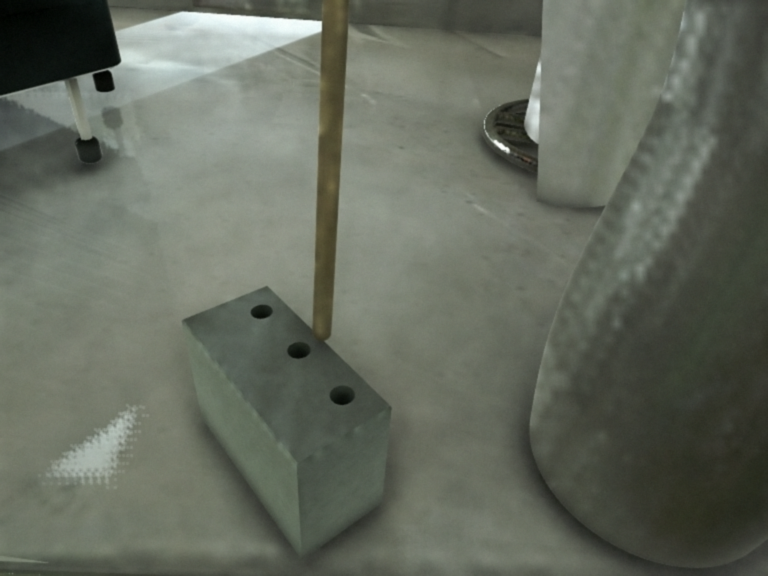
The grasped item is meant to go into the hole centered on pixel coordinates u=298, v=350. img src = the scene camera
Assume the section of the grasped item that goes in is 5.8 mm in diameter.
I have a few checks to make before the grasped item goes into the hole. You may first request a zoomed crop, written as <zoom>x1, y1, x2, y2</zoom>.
<zoom>240, 260, 360, 380</zoom>
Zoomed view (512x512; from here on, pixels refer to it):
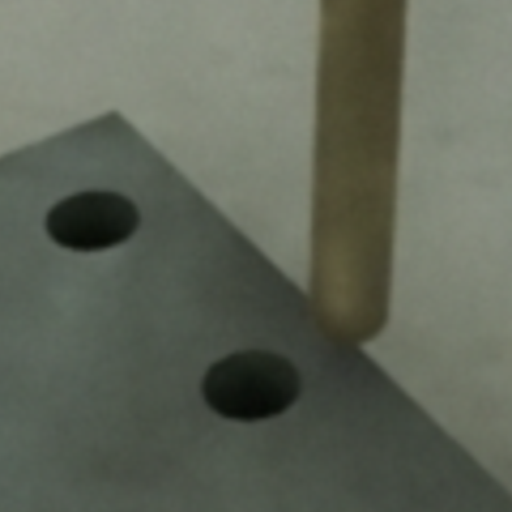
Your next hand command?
Swing the grasped item's top 3° left and 5° to the near side, pivoting on its lower end. Move the grasped item 6.8 mm left and 4.7 mm to the near side. Then guide it straight in.
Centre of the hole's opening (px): (251, 385)
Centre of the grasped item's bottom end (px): (348, 328)
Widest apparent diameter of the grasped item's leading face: 81 px
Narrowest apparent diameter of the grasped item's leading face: 49 px
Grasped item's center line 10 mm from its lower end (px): (354, 212)
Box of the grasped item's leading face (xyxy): [308, 304, 389, 353]
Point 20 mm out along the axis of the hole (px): (241, 160)
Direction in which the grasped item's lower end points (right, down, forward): [-0.09, 0.84, 0.53]
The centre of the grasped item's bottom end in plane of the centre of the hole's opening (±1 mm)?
Yes
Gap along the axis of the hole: 0.6 mm
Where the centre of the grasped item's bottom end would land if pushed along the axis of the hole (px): (349, 335)
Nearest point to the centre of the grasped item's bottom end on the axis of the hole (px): (251, 378)
